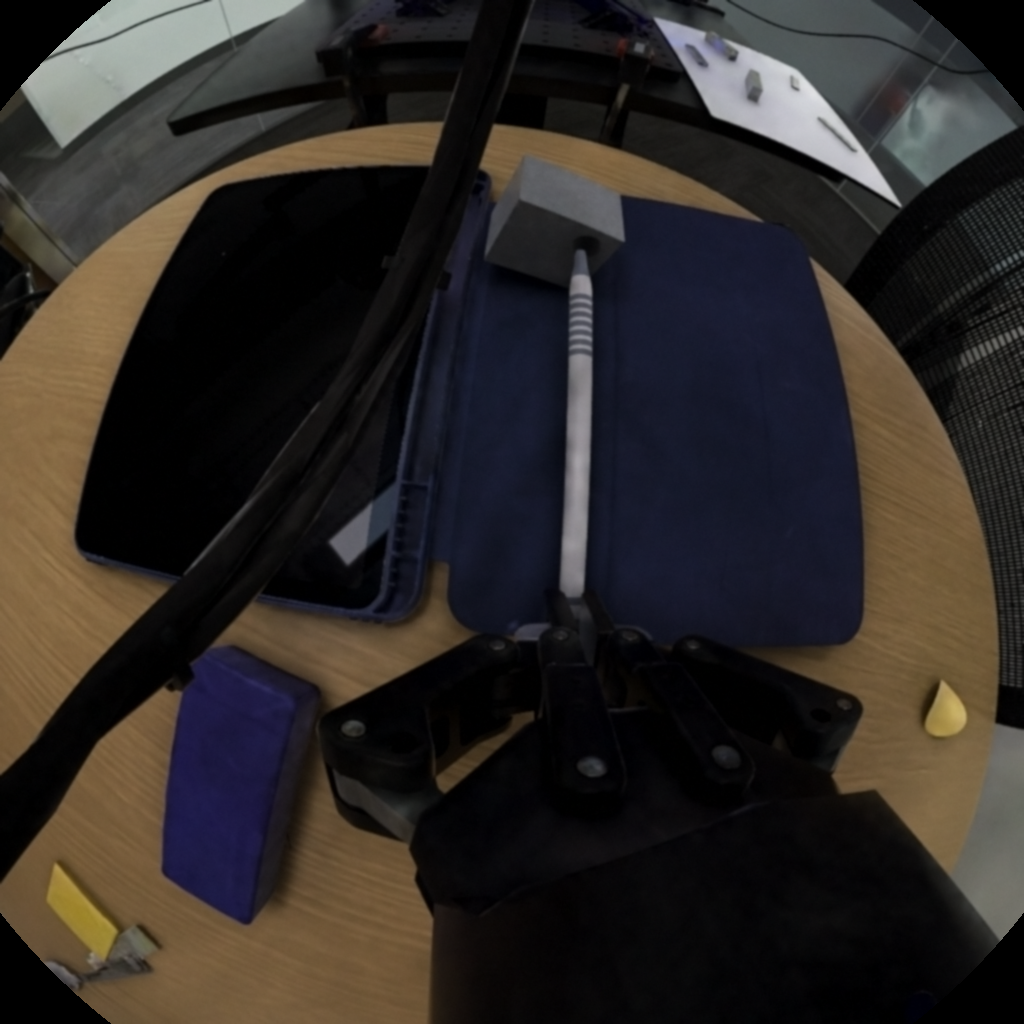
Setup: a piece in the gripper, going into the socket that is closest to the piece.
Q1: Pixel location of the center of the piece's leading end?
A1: (580, 250)
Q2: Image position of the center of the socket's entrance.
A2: (586, 246)
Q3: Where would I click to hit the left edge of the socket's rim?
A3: (570, 246)
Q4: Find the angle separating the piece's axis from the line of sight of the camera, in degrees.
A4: 55°
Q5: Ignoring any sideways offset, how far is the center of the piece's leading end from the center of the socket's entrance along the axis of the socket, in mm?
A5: 8 mm
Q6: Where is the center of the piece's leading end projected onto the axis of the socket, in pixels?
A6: (586, 258)
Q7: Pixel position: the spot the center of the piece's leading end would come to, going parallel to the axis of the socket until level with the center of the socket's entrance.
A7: (580, 239)
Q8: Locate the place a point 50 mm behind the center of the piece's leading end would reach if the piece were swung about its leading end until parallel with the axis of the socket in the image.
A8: (579, 346)
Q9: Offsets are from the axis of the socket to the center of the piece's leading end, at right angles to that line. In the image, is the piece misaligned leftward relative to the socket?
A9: Yes
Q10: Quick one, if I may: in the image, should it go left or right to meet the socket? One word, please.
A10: right
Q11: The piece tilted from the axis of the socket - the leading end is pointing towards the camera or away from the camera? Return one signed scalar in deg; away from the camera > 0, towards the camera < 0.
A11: -11
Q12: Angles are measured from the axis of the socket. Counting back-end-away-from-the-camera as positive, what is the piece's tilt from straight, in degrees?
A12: 11 degrees
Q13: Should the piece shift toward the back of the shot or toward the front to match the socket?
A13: Toward the back
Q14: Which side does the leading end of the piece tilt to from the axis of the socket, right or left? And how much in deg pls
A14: 0°
